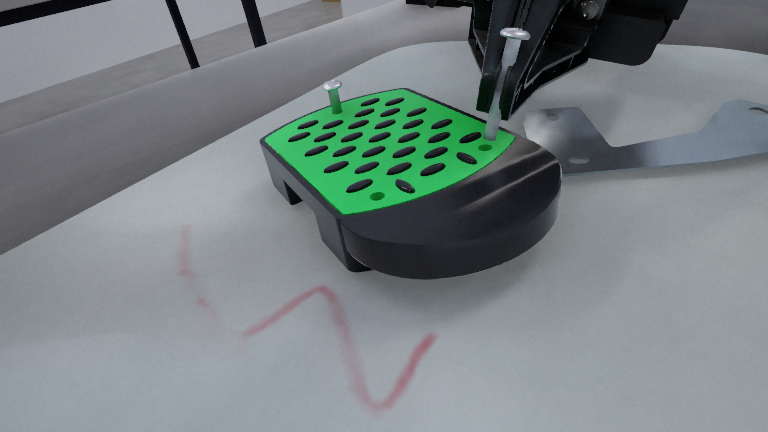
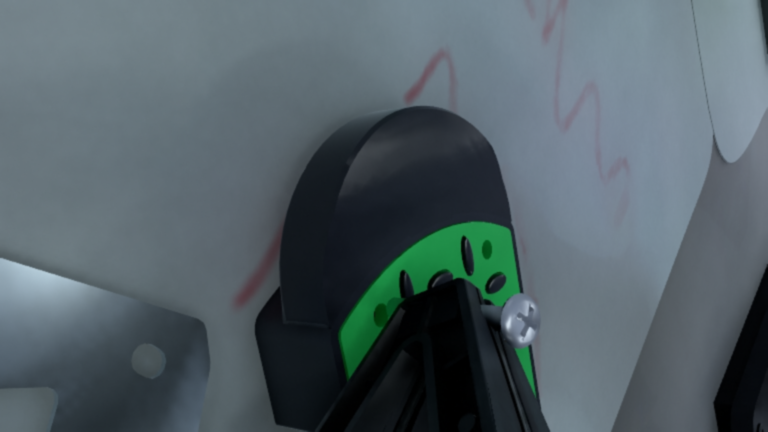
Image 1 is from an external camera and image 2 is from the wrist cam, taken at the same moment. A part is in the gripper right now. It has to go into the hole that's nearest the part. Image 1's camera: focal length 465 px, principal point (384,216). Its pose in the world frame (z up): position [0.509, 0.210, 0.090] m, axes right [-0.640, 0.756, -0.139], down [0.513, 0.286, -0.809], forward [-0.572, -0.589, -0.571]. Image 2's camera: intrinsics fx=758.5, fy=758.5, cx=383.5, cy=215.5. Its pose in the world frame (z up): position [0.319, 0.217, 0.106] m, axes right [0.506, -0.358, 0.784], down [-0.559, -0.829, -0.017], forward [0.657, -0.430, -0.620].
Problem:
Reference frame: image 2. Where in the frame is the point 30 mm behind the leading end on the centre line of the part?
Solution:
(522,321)
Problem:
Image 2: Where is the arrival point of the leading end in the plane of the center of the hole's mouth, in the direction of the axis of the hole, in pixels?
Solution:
(378,307)
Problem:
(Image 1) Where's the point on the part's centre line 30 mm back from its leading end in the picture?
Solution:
(515,32)
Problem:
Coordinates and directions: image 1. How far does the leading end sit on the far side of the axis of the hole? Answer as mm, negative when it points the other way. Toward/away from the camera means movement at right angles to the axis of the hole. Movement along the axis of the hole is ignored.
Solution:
-1.1
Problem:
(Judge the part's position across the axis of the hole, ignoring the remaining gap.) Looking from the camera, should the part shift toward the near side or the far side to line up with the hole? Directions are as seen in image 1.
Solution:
Far side
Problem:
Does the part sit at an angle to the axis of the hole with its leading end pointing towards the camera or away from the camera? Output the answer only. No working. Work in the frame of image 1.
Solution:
Towards
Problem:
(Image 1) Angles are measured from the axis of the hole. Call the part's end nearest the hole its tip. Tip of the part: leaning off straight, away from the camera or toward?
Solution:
Toward
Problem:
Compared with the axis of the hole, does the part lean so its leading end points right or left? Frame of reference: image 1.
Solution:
Left
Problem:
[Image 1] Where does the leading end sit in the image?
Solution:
(489,138)
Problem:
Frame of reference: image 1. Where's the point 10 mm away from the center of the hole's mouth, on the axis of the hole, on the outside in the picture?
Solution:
(484,117)
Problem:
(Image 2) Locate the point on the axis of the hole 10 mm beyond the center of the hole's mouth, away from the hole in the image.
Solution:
(427,319)
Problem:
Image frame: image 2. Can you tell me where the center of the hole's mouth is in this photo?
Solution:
(381,315)
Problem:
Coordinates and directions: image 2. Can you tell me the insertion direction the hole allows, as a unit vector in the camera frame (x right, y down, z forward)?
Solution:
[-0.78, 0.02, 0.62]
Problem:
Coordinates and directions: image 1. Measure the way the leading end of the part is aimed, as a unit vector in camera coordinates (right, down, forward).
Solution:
[-0.11, 0.84, 0.53]
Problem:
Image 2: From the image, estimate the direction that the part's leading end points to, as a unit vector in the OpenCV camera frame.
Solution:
[-0.60, 0.04, 0.80]
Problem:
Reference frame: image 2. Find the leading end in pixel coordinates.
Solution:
(394,308)
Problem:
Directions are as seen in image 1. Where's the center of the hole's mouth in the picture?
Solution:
(485,147)
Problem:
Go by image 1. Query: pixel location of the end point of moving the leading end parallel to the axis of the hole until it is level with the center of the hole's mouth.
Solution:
(489,149)
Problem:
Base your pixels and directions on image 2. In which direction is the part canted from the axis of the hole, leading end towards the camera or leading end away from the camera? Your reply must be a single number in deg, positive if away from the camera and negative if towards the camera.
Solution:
15
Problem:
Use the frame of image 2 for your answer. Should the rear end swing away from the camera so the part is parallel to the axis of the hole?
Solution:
Yes
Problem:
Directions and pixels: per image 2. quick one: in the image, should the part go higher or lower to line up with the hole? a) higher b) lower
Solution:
b
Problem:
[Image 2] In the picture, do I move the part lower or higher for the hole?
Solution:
Move it lower in the picture.
